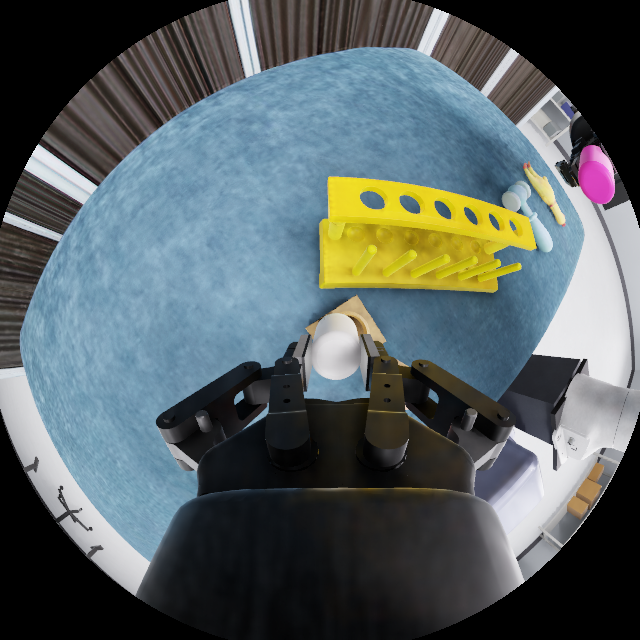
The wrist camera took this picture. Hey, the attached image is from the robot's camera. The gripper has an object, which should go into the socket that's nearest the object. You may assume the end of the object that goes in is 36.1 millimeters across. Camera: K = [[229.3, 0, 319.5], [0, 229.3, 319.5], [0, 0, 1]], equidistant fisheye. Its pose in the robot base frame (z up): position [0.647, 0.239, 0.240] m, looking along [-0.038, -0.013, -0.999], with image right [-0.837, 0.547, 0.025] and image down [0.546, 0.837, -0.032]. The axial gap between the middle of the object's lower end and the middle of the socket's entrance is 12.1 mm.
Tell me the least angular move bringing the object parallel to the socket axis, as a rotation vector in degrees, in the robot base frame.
[8, -11, 0]
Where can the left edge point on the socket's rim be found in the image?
(327, 334)
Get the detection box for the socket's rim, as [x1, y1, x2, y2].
[327, 314, 366, 354]
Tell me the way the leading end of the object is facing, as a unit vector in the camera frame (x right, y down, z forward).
[0.06, -0.19, 0.98]
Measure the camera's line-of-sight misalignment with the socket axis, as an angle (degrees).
9°
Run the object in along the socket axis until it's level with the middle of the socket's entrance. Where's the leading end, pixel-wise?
(335, 333)
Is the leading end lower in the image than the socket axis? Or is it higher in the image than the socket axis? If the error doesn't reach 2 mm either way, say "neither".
neither
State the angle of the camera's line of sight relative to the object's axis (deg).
14°
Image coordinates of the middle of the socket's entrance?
(347, 334)
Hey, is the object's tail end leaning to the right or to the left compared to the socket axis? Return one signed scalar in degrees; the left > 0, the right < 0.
5
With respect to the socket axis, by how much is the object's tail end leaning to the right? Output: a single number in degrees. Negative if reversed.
-5
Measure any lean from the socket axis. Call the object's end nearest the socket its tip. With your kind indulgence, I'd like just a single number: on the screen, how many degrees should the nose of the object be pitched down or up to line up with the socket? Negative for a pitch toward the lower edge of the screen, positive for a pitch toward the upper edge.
-13°
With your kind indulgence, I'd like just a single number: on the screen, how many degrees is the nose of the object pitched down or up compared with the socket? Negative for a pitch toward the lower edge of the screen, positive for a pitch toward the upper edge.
+13°
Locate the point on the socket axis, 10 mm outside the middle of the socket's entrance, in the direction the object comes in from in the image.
(349, 334)
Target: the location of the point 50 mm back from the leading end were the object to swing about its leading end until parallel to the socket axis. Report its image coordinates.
(343, 335)
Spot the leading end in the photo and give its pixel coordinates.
(336, 333)
